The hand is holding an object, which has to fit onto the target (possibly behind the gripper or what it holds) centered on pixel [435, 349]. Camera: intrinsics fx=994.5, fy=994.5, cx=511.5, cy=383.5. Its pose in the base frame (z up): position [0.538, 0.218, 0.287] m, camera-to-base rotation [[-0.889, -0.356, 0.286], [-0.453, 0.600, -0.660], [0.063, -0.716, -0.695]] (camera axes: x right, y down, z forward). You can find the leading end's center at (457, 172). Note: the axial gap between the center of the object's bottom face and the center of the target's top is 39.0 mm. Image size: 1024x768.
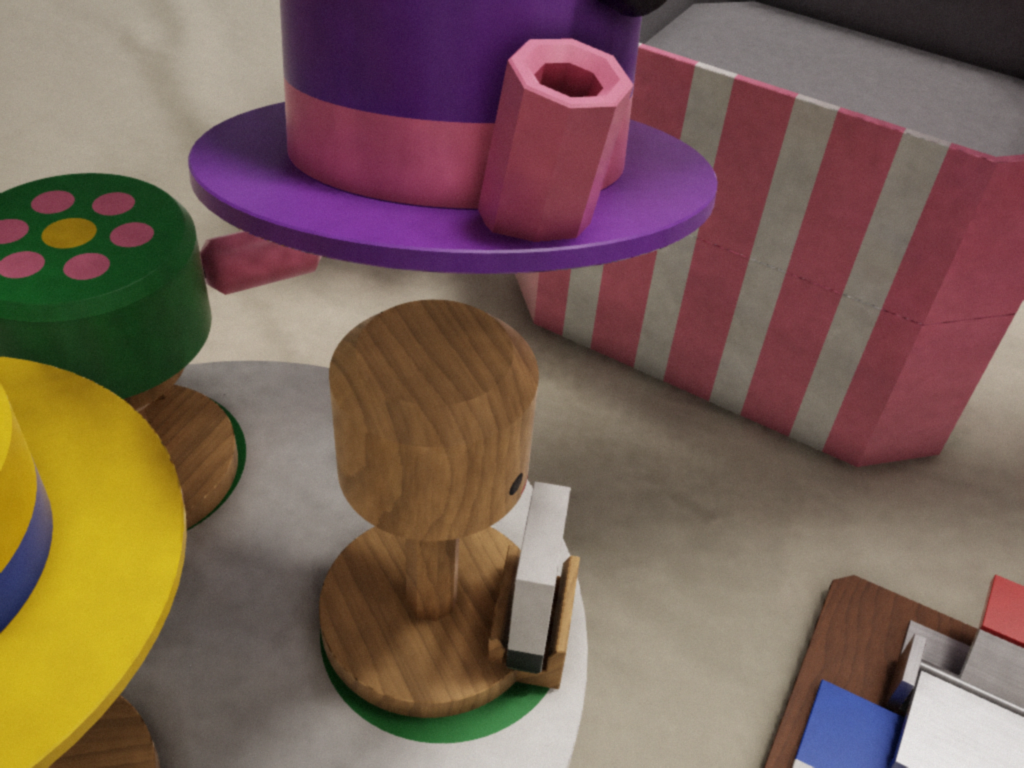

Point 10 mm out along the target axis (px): (435, 306)
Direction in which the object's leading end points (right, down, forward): [-0.06, 0.87, 0.49]
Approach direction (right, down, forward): [-0.06, 0.72, 0.69]
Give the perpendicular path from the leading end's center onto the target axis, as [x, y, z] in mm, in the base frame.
[4.4, -1.8, 0.0]
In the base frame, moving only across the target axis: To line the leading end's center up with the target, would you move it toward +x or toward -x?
+x
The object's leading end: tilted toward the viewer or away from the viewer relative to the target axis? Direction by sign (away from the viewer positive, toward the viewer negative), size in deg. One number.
-14.5
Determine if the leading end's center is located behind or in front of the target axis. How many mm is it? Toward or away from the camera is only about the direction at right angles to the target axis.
In front, 3.7 mm
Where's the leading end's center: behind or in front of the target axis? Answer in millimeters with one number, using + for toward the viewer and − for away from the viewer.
3.7
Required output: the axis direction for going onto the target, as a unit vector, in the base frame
[0.00, 0.00, -1.00]
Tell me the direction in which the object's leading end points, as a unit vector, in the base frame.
[-0.11, 0.22, -0.97]
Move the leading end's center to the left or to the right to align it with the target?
Left
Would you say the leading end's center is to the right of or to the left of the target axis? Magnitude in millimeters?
Right, 3.0 mm
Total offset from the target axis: 4.8 mm
